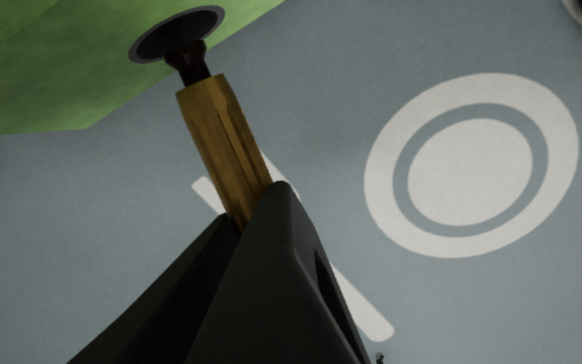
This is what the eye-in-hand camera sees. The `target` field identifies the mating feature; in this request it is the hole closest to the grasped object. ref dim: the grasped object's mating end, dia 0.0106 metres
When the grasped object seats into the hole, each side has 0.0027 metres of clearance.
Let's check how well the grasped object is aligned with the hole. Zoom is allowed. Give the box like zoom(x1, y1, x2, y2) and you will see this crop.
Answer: zoom(70, 0, 410, 340)
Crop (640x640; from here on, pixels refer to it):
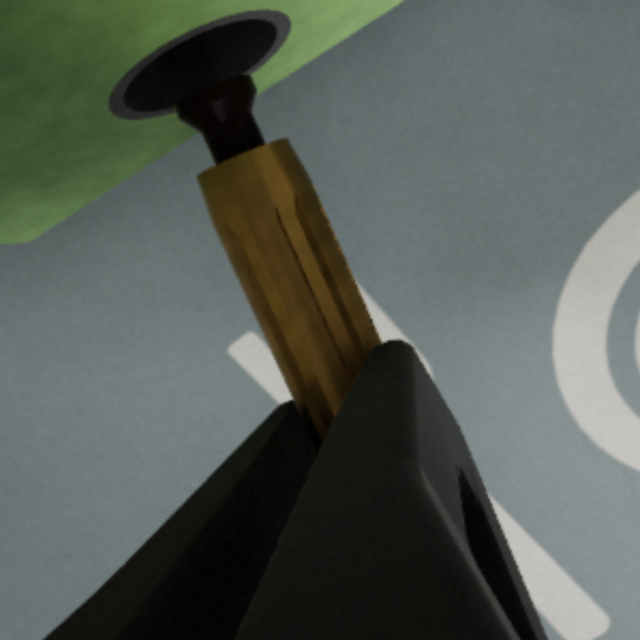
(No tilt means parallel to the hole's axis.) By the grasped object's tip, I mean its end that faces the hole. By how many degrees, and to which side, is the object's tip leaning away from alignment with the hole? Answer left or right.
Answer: 4 degrees, right
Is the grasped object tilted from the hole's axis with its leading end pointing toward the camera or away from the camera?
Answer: Toward
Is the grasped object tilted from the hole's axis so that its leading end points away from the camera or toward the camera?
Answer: Toward
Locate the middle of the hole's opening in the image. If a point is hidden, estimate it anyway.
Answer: [202, 67]
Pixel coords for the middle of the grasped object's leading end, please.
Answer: [211, 88]
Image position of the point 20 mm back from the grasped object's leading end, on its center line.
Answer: [297, 280]
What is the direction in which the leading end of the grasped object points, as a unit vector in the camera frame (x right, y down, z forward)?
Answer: [-0.39, -0.90, -0.19]
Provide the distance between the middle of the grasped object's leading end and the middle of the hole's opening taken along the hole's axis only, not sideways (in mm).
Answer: 2.2
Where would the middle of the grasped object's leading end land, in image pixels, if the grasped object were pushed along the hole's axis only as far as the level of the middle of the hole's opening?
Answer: [200, 67]
